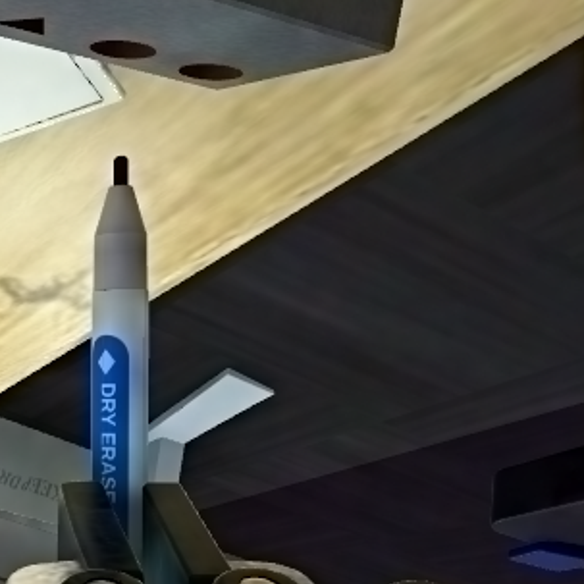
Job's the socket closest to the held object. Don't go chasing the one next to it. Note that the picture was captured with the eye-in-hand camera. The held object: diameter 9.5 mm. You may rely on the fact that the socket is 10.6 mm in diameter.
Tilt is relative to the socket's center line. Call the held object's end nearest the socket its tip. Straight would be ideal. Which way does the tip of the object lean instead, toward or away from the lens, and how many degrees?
Away from the lens, 4°

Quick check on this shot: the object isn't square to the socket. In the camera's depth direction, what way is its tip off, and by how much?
Away from the camera, 4°

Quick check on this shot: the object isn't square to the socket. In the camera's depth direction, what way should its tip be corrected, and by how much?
Toward the camera, 4°

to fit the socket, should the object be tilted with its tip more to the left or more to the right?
right

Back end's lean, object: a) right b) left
a

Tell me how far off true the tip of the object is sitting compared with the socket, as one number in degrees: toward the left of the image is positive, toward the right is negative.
8°

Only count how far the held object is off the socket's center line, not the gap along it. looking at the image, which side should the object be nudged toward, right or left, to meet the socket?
left

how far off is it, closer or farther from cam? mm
farther, 2.3 mm

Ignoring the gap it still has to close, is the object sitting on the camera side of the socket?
No
